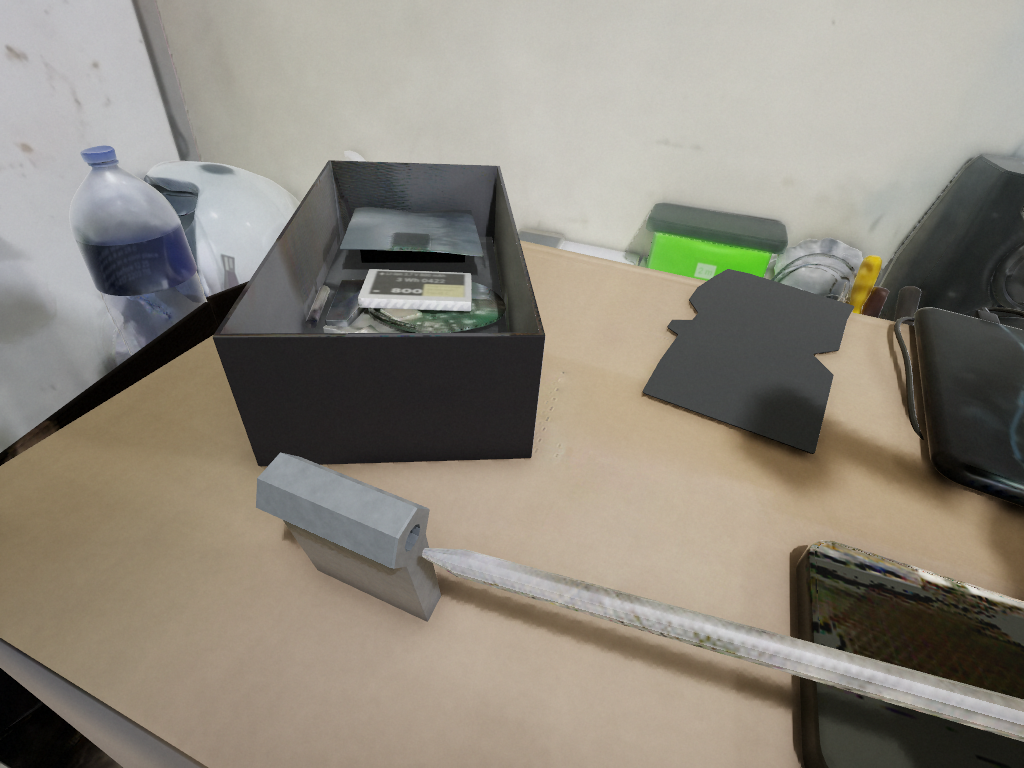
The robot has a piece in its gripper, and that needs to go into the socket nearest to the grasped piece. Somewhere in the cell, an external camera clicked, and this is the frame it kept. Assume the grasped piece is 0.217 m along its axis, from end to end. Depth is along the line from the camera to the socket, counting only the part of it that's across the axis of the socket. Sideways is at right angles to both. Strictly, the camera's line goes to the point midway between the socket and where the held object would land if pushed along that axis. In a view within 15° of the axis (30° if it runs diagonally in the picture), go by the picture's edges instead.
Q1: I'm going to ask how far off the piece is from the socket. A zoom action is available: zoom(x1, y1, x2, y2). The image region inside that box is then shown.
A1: zoom(390, 480, 540, 630)
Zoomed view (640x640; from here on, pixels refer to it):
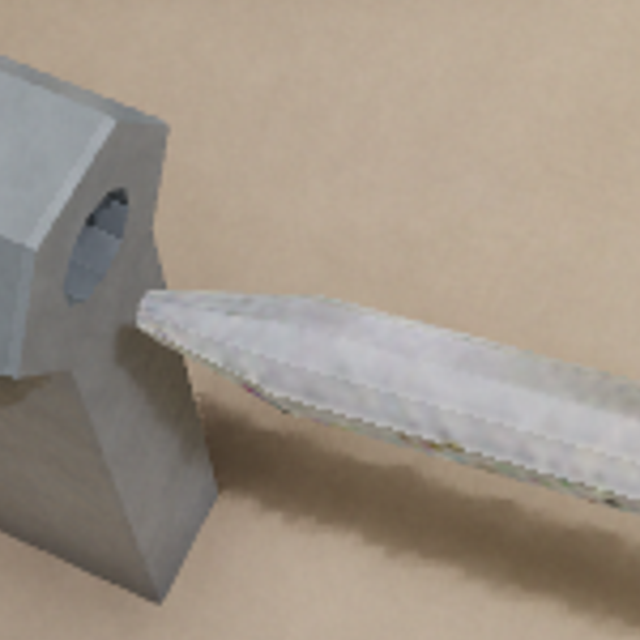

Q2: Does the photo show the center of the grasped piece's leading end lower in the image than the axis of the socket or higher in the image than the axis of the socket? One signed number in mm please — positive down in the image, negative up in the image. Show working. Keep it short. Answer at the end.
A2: Leading end at [147, 310], socket at [97, 246]
Gap along the axis ≈ 4.4 mm
Pushed straight in, it lands at [70, 277]
Its miss has a component of 38.5 px down in the image
Scale that way ≈ 20.99 px/mm
Offset = 38.5 / 20.99 = 1.8 mm
Final answer: 1.8

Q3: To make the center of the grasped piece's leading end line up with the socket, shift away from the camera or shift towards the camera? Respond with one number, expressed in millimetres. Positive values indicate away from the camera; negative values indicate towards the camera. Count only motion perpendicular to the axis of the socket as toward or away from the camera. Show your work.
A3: Leading end at [147, 310], socket at [97, 246]
Gap along the axis ≈ 4.4 mm
Pushed straight in, it lands at [70, 277]
Its miss has a component of 11.7 px towards the camera
Scale that way ≈ 6.93 px/mm
Offset = 11.7 / 6.93 = 1.7 mm
Final answer: 1.7

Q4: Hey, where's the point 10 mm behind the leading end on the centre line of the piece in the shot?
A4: [329, 360]

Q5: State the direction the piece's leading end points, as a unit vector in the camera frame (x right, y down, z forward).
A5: [-0.93, -0.13, 0.34]

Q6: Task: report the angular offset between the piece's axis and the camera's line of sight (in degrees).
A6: 65

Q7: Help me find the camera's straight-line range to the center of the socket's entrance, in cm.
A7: 11.9 cm
